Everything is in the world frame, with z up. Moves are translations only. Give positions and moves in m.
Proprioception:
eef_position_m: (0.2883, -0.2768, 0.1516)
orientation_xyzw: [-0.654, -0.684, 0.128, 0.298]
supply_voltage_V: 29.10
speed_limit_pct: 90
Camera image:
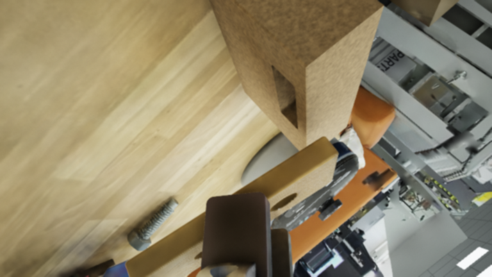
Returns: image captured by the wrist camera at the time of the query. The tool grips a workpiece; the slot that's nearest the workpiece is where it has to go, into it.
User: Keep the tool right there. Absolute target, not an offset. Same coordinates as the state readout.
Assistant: (0.2883, -0.2768, 0.1516)
